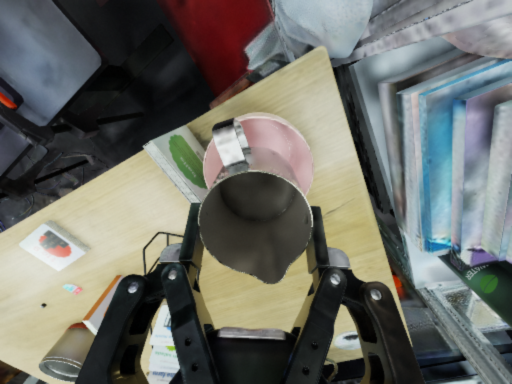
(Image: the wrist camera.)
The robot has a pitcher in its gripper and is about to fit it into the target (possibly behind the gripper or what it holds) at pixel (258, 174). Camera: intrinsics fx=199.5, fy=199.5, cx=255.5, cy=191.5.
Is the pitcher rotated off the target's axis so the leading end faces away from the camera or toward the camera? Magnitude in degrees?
Away, 9°

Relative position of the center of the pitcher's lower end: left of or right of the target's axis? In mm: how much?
Left, 0.4 mm
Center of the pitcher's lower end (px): (257, 186)
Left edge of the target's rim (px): (204, 171)
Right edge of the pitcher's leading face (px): (296, 188)
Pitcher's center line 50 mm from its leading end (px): (256, 205)
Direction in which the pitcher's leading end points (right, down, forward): [0.02, -0.32, 0.95]
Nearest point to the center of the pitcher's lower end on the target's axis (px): (257, 187)
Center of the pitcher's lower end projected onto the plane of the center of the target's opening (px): (257, 174)
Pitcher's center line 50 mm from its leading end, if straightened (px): (255, 214)
